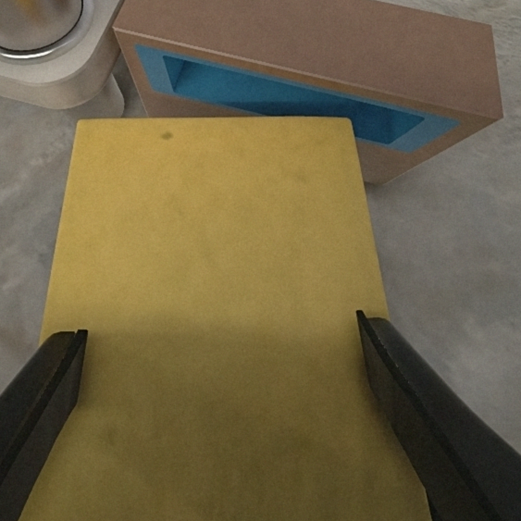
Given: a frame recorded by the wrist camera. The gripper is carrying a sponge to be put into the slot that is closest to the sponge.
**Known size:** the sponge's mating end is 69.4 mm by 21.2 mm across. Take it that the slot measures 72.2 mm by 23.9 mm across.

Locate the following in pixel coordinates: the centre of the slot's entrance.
[283, 103]

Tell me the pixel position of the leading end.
[216, 130]

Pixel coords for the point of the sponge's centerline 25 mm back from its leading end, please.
[217, 228]

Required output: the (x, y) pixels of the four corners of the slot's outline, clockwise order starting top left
[162, 54], [427, 117], [390, 145], [171, 92]

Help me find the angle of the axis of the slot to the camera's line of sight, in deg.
64.6°

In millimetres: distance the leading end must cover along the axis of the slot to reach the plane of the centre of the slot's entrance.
13.8 mm

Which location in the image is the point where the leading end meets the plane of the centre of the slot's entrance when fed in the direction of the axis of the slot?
[228, 86]

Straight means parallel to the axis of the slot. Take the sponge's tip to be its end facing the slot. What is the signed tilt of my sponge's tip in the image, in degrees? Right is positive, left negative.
-15.8°

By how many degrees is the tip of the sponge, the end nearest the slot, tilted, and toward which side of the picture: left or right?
15.8° to the left

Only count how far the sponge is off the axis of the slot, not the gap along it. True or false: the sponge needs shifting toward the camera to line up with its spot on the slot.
False

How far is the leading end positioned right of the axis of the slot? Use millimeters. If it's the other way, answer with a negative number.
-16.9

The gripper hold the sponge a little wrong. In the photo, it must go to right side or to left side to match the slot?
Right side
